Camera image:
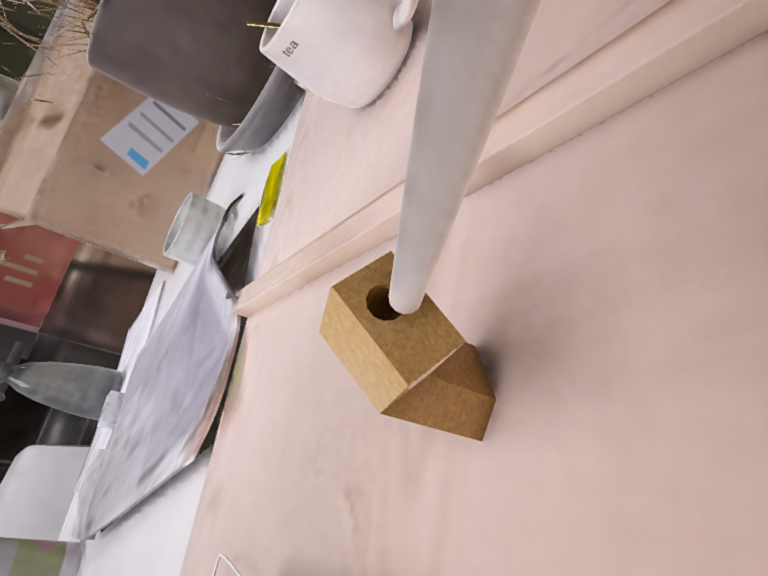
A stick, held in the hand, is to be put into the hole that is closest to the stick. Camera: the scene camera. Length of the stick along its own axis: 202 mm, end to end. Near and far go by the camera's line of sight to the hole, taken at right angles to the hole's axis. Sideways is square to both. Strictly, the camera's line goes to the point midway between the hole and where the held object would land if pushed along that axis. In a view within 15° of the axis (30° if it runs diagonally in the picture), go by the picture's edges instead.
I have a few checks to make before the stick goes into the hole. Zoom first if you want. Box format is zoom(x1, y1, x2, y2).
zoom(350, 210, 500, 360)
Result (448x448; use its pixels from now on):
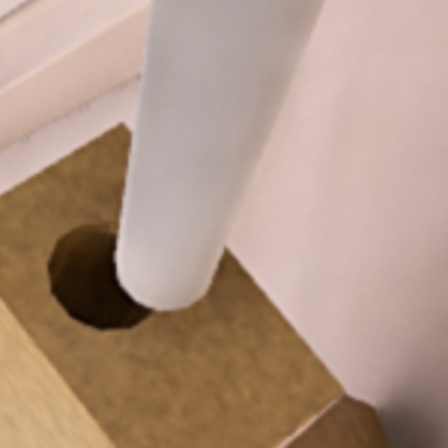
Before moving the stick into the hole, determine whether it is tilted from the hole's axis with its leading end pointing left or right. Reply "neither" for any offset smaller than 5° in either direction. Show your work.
Leading end at (164, 265)
30 mm back along its center line: (221, 56)
If it were straight, that would be at (288, 64)
The difference has a component of 62.2 px left
At about 16.42 px/mm, that's 62.2 / 16.42 = 3.8 mm
Its back end leans asin(3.8 / 30) = 7° that way, so its leading end points right
Answer: right
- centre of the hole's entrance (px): (106, 275)
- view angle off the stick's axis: 26°
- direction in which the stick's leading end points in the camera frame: [-0.07, 0.45, 0.89]
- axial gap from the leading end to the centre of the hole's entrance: 3.3 mm
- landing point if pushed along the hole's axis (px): (154, 281)
